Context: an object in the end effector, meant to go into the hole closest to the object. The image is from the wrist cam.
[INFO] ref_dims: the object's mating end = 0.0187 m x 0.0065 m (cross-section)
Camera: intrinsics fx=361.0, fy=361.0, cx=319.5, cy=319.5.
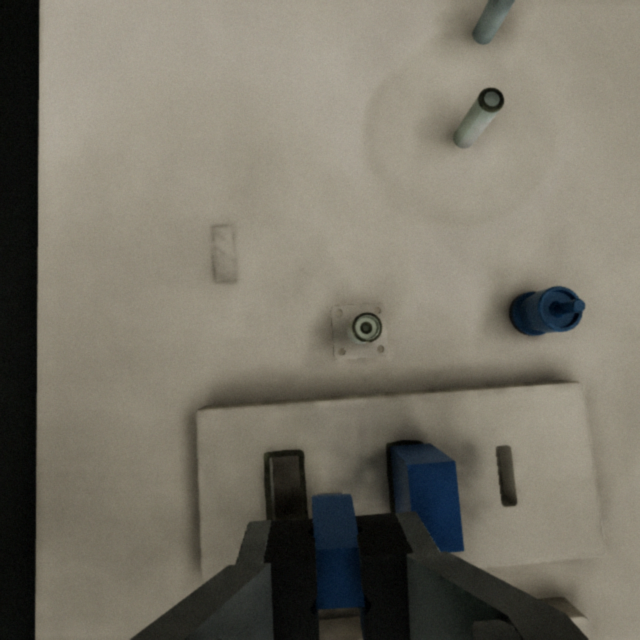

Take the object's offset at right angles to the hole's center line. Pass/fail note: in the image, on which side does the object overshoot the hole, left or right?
Right
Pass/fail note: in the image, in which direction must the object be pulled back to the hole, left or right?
Left
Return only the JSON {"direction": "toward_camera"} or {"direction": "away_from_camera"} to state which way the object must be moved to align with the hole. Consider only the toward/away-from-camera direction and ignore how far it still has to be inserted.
{"direction": "toward_camera"}
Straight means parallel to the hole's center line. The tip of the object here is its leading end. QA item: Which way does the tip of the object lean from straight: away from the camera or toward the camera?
The tip leans 9° away from the camera.
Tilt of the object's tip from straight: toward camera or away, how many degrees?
Away, 9°
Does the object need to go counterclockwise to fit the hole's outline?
Yes
